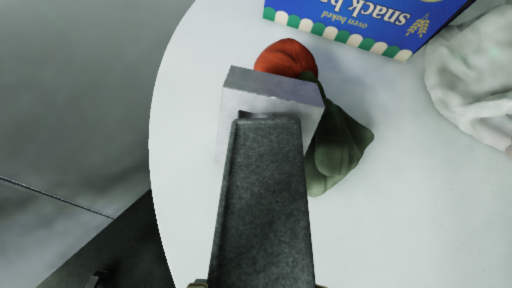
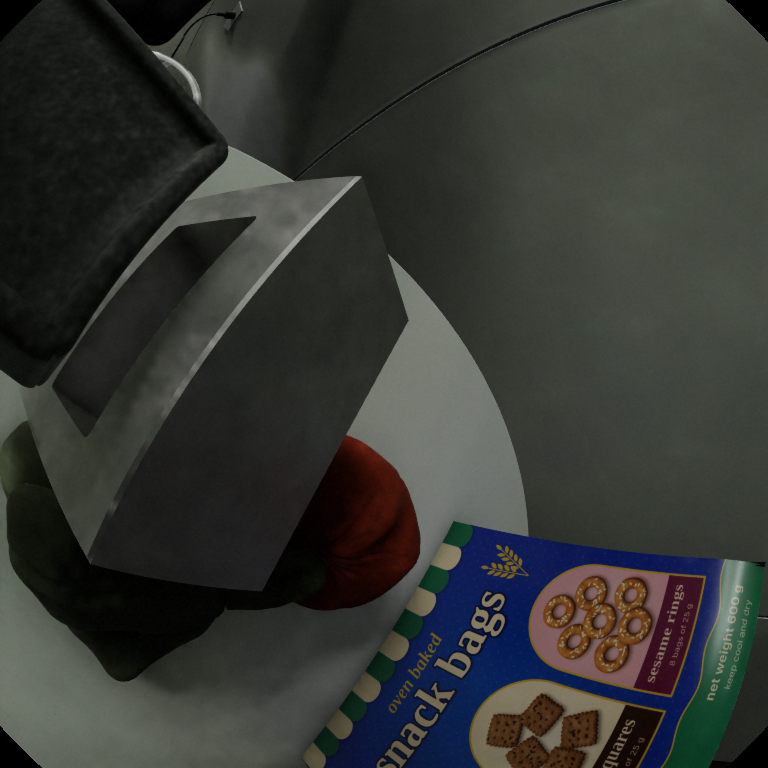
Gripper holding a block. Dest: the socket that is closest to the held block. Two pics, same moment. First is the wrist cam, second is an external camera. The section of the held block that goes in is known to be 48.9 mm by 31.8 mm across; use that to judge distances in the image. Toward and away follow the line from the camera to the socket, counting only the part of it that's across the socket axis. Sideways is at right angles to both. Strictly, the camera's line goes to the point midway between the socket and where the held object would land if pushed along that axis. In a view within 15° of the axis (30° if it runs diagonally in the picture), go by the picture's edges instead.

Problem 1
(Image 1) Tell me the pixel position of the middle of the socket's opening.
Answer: (266, 133)

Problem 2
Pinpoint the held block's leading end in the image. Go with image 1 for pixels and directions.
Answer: (267, 131)

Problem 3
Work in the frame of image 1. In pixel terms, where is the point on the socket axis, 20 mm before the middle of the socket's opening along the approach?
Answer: (265, 149)

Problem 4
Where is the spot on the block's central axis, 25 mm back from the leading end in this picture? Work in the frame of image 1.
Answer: (266, 158)

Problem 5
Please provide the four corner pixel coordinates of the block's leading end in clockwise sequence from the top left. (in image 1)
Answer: (234, 117), (298, 115), (296, 143), (240, 144)

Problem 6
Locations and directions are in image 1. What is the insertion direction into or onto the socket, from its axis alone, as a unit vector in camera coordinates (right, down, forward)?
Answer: [0.06, -0.62, 0.79]

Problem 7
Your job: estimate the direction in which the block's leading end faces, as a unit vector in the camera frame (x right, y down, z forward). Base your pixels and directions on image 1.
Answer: [0.05, -0.79, 0.62]

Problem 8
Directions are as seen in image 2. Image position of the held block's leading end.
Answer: (123, 267)

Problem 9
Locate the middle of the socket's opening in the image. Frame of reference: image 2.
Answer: (135, 304)

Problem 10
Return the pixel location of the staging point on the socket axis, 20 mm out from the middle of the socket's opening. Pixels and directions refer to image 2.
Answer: (73, 234)

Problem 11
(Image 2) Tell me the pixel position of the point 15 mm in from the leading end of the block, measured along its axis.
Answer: (65, 212)

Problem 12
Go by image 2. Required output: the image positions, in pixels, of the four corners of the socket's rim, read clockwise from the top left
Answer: (177, 225), (259, 216), (85, 442), (51, 385)

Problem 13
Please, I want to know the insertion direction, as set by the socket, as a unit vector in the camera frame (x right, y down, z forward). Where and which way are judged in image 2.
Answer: [0.25, 0.52, 0.82]

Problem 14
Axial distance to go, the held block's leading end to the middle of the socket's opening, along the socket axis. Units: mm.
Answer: 10.0 mm

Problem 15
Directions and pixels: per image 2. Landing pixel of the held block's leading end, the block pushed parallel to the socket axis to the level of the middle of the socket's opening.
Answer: (157, 304)

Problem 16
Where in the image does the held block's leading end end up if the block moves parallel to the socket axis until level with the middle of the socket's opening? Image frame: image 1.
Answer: (267, 124)

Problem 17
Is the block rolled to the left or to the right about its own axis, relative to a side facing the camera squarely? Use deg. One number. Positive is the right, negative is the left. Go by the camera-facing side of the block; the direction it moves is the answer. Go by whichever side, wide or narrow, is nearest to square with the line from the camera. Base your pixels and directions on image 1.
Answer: -4

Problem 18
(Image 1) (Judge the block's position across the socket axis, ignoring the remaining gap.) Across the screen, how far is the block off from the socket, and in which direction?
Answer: 0.7 mm to the right

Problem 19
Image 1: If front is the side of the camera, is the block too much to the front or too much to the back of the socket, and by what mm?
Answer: Too much to the front, 9.7 mm.

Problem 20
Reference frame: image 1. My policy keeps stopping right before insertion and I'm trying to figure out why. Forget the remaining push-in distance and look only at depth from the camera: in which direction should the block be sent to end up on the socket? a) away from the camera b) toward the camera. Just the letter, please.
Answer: a

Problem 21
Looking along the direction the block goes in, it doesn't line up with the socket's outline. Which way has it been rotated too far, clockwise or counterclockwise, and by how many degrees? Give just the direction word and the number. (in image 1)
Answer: counterclockwise 16

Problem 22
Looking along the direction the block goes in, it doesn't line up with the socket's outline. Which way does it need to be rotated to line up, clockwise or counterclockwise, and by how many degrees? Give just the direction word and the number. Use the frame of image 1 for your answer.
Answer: clockwise 16

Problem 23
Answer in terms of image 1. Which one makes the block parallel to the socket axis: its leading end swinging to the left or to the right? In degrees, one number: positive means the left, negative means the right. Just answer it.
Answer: -1

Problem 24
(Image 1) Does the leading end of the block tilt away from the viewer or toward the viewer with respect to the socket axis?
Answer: Toward

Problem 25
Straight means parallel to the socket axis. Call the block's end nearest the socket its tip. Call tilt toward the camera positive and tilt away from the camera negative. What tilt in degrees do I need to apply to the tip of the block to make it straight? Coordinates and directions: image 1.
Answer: -14°
